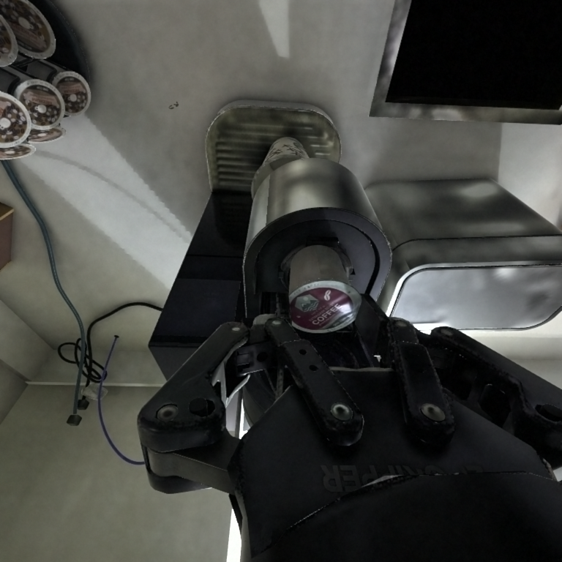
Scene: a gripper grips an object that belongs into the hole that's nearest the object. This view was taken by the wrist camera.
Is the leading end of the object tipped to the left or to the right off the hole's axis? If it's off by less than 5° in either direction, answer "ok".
ok
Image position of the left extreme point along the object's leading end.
(290, 268)
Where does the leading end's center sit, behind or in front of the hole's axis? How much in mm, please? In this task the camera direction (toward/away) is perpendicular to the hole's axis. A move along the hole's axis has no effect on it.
In front, 14.1 mm
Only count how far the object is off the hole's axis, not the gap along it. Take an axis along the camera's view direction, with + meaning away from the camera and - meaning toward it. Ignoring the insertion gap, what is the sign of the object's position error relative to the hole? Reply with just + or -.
-
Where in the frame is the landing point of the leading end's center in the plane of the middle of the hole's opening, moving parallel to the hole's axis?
(315, 263)
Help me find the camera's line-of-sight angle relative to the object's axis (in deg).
40°
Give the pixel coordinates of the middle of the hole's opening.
(316, 276)
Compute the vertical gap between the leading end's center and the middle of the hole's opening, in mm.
1.5 mm
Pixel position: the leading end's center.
(315, 264)
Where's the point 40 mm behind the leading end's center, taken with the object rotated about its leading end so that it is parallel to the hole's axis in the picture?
(320, 305)
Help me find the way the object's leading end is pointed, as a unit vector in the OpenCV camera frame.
[-0.01, -0.68, 0.74]
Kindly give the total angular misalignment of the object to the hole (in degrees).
2°
